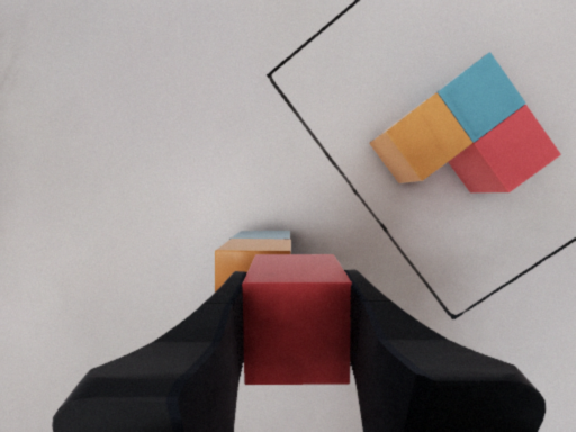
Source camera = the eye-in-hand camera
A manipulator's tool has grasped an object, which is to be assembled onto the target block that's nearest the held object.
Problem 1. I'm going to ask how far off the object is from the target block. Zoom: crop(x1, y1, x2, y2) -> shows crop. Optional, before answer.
crop(100, 152, 380, 432)
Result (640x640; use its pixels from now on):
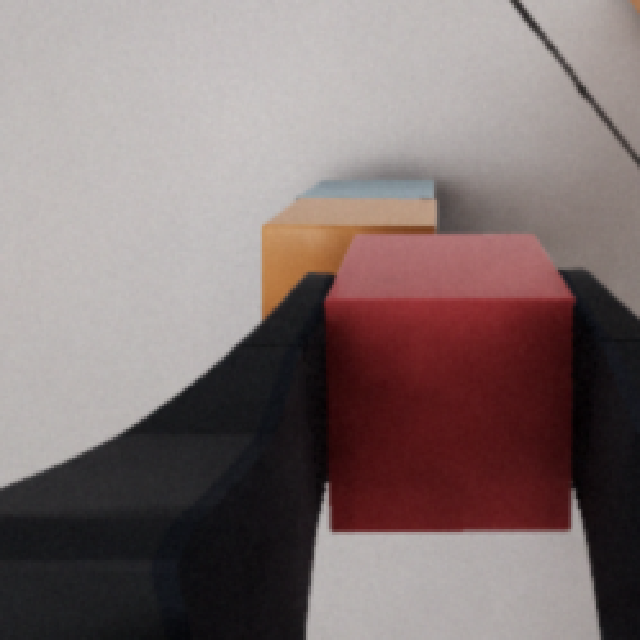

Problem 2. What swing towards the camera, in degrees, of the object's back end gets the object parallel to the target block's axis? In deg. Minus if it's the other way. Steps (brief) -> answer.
If it were straight, the object would be seen about 20° from end-on
It's seen about 23° from end-on
Its back end leans 23 - 20 = 3° further from the camera, so its leading end points nearer to the camera
Answer: 3

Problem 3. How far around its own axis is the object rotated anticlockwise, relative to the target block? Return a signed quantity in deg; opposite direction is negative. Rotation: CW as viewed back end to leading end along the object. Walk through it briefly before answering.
Across its leading end, its midline runs from [355, 321] to [534, 320]
Matched to the target block, that would run from [355, 320] to [534, 321]
So it's rolled about 1° anticlockwise
Answer: 1
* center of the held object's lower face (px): [444, 321]
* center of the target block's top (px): [347, 311]
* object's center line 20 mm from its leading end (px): [447, 362]
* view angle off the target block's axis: 21°
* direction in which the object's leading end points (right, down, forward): [0.00, -0.12, 0.99]
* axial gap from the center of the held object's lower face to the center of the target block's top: 3.6 mm
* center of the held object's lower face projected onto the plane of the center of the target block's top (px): [444, 315]
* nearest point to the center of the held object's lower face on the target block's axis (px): [345, 316]
